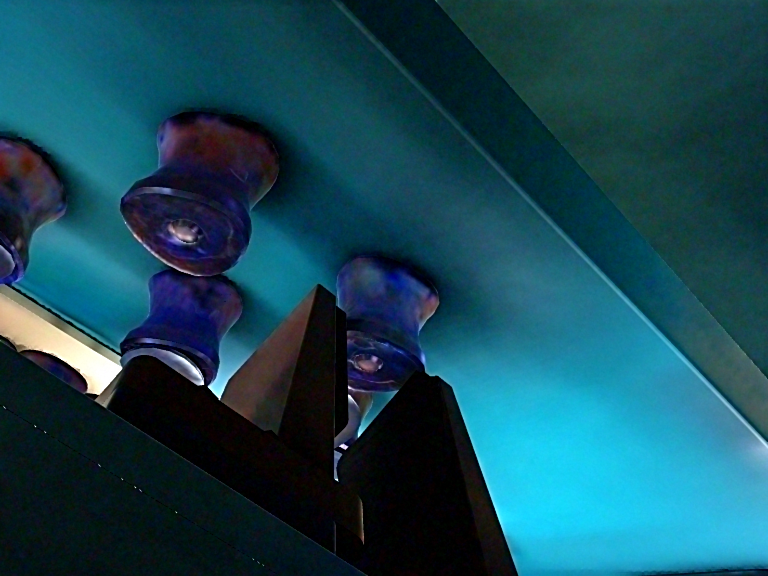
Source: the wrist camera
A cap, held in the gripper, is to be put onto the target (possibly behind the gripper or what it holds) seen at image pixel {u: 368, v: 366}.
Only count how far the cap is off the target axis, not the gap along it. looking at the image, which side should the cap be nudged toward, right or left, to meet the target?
right
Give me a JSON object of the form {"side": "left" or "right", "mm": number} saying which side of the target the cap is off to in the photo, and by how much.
{"side": "left", "mm": 9}
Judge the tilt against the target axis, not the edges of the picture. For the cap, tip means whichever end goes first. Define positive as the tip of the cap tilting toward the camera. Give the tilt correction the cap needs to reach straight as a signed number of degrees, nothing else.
18
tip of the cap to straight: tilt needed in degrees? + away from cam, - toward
-18°
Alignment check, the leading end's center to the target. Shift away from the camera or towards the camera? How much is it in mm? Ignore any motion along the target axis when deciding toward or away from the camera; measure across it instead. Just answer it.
0 mm
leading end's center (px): (310, 413)
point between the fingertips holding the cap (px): (341, 387)
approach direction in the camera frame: [0.18, -0.78, 0.60]
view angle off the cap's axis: 45 degrees
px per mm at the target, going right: 4.7
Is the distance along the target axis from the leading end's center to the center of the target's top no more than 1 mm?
no
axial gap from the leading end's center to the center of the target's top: 14 mm
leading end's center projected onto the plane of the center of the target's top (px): (325, 356)
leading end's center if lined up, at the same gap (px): (355, 424)
